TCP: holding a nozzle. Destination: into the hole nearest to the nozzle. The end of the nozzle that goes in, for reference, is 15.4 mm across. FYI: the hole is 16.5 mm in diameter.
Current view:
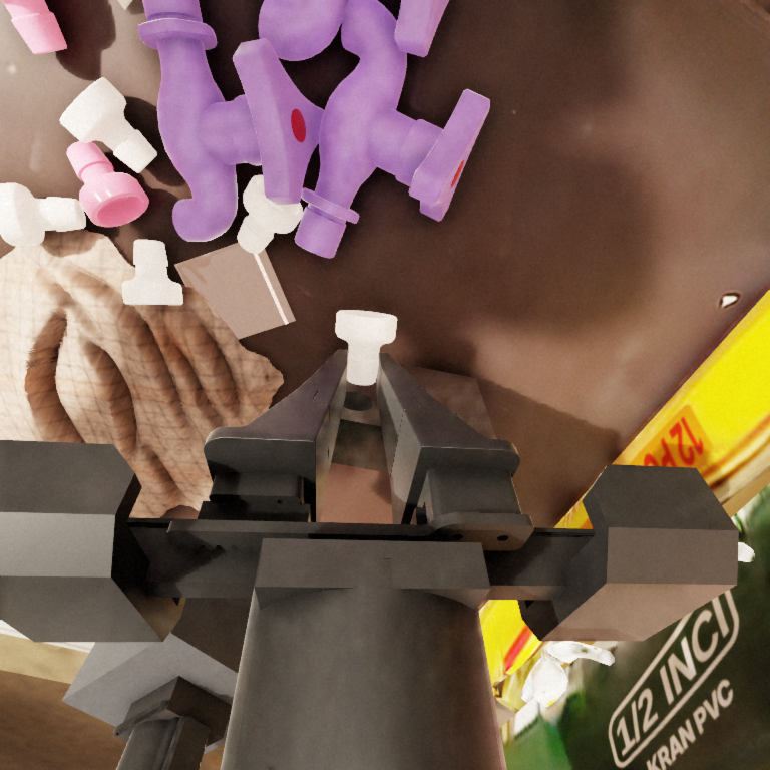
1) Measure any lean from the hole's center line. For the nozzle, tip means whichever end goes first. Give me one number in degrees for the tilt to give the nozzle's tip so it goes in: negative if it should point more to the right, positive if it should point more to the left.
+4.7°

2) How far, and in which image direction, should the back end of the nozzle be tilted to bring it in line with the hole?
4.7° to the right

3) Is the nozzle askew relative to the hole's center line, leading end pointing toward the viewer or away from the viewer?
toward

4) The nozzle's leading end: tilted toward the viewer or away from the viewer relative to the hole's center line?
toward

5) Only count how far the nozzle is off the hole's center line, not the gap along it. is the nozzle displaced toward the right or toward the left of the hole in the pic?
toward the right

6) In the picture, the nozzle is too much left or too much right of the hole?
Too much right
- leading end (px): (361, 381)
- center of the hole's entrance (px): (355, 400)
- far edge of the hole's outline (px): (357, 392)
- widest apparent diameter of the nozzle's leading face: 29 px
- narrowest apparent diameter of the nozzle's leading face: 8 px
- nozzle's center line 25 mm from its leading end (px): (366, 322)
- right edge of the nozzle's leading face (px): (375, 383)
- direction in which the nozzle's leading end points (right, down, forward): [-0.10, 0.96, 0.27]
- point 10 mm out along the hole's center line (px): (359, 380)
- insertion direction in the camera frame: [-0.18, 0.88, 0.43]
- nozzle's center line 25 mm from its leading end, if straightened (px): (371, 325)
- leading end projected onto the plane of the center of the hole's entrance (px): (357, 401)
